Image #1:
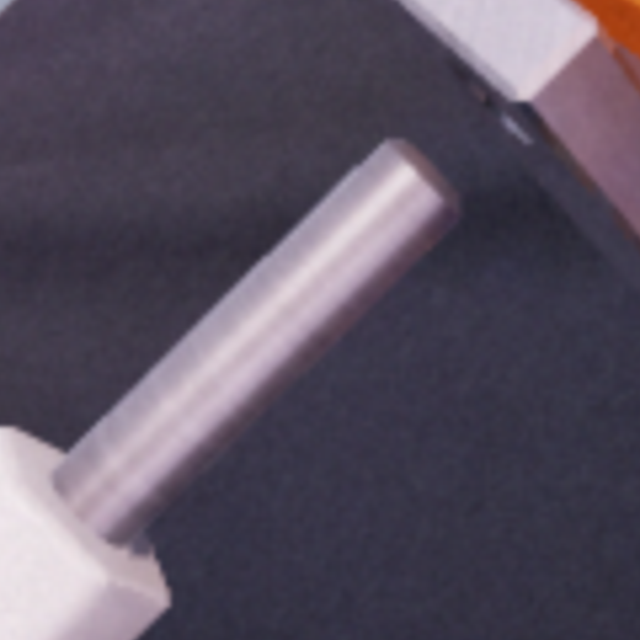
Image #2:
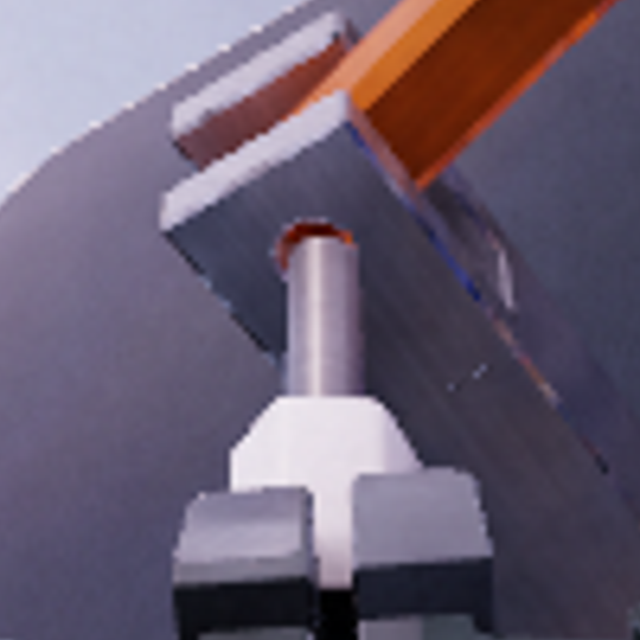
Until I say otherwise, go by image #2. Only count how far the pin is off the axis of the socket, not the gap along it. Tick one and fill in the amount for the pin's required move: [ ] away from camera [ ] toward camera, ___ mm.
Away from camera, 3 mm
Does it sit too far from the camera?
No.
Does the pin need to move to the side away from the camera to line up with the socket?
Yes
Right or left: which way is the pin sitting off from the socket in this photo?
right
